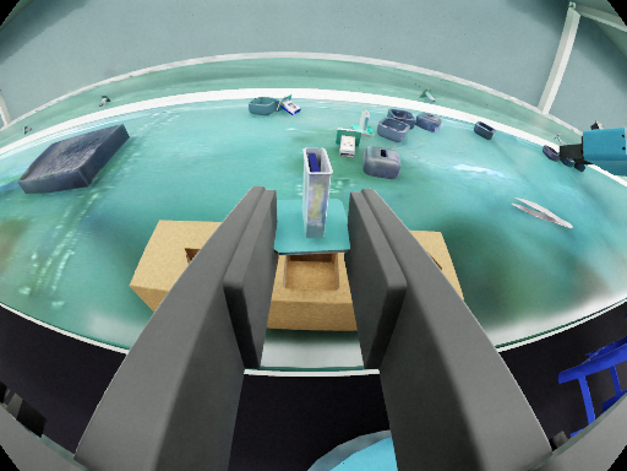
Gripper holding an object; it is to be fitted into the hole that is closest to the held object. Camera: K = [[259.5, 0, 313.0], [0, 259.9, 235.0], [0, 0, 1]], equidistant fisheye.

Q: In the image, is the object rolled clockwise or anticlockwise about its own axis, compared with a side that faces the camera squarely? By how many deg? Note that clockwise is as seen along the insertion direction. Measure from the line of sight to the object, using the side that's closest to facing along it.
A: 8 deg anticlockwise

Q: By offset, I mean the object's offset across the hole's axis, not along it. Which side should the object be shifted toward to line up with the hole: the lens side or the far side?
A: the far side

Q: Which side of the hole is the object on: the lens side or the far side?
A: the lens side

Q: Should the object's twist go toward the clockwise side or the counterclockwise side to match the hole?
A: clockwise

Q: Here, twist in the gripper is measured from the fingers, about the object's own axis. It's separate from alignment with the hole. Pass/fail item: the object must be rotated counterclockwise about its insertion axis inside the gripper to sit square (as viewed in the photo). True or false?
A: False

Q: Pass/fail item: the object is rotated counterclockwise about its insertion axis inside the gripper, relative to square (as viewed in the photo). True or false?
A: True
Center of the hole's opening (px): [311, 265]
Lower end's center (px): [311, 228]
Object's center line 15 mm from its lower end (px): [313, 186]
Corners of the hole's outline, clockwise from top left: [286, 242], [337, 244], [339, 290], [282, 288]
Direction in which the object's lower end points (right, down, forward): [-0.05, 0.71, 0.70]
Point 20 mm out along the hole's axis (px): [314, 234]
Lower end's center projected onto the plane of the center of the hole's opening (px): [307, 286]
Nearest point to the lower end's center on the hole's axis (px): [316, 205]
